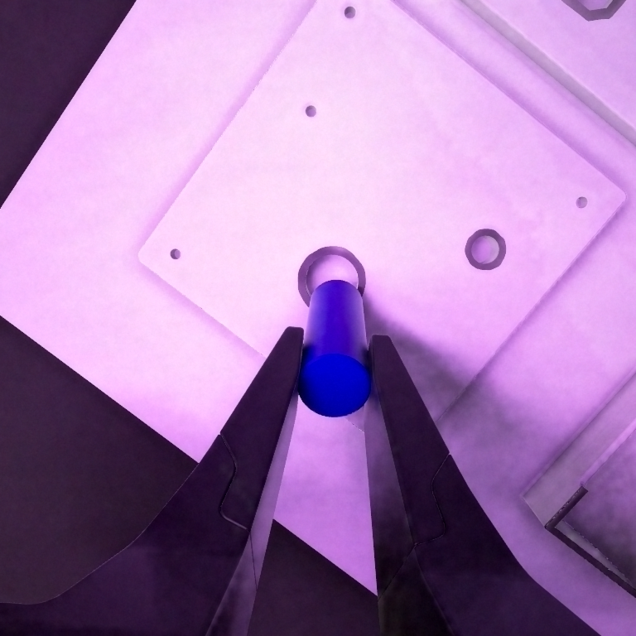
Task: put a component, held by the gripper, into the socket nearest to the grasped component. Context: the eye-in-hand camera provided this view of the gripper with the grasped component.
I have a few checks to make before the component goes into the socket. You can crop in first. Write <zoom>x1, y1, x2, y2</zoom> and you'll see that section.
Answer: <zoom>220, 230, 400, 410</zoom>
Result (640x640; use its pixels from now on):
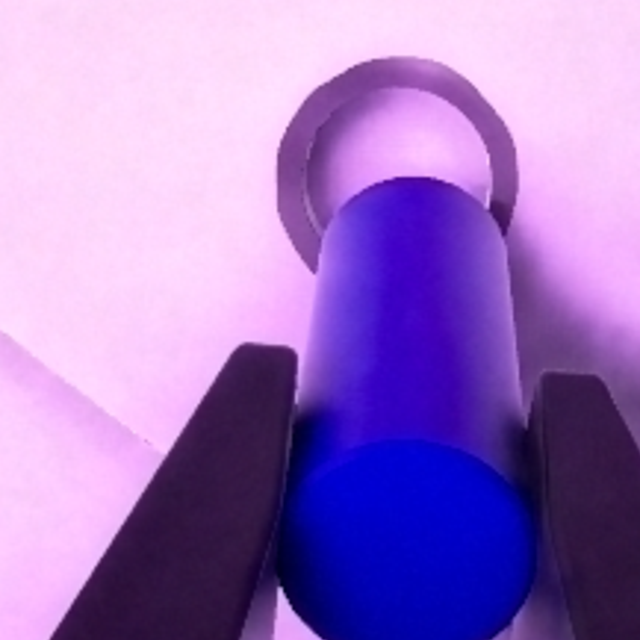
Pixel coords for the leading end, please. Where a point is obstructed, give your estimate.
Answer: (413, 262)
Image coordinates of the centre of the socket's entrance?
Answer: (396, 183)
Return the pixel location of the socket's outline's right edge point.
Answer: (492, 183)
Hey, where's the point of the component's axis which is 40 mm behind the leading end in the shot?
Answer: (408, 486)
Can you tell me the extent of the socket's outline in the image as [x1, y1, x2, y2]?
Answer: [301, 87, 491, 277]
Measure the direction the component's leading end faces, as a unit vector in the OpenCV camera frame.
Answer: [0.04, -0.39, 0.92]
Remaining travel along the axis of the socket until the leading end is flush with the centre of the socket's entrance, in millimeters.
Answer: Unclear when looking along the axis: roughly 0 to 17 mm. A side view would settle it.
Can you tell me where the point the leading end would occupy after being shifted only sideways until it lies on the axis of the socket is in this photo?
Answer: (395, 189)
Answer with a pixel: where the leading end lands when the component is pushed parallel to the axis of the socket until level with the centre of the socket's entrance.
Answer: (413, 253)
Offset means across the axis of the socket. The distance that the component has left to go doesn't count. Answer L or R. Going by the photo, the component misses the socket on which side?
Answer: R
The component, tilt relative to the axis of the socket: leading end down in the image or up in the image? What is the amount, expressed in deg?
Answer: Up, 15.1°
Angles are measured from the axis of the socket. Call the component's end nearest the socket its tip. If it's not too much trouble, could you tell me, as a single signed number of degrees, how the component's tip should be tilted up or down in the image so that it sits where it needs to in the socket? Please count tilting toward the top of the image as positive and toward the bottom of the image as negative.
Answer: -15.1°
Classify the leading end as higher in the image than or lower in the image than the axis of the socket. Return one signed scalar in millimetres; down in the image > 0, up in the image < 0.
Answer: 6.3
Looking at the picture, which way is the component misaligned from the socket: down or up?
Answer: Down
